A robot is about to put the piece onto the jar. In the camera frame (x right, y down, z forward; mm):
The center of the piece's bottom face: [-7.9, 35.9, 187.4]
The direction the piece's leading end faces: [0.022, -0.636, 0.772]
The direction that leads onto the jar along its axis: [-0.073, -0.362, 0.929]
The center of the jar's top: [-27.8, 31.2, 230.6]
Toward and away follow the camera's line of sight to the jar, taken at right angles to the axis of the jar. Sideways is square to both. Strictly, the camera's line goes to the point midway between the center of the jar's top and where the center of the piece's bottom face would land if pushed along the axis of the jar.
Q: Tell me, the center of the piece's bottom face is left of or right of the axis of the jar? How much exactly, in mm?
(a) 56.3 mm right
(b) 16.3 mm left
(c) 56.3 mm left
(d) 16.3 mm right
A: d

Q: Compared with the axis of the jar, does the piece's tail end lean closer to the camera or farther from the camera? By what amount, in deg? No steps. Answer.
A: farther, 18.4°

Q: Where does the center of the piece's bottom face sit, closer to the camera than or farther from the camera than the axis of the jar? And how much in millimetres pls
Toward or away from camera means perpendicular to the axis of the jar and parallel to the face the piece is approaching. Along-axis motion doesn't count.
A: closer, 12.1 mm

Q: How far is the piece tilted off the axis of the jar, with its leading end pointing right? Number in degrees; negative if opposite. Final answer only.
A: 4.5
